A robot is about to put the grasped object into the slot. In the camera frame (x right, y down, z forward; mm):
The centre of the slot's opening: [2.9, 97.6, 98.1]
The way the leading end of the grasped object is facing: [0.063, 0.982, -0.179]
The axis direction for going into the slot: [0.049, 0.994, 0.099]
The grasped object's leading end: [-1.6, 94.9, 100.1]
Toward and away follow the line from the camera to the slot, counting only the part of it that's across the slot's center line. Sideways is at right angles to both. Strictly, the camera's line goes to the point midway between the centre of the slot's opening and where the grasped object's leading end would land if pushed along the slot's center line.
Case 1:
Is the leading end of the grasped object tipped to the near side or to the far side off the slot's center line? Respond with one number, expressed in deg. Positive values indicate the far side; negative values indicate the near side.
-16
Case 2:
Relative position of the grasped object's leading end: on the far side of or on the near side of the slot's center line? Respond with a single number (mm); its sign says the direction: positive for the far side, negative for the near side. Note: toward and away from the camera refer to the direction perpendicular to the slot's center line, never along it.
+2.4
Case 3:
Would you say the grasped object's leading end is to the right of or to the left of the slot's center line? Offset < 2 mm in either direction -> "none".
left
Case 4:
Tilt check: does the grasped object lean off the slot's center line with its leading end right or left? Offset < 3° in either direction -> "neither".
neither
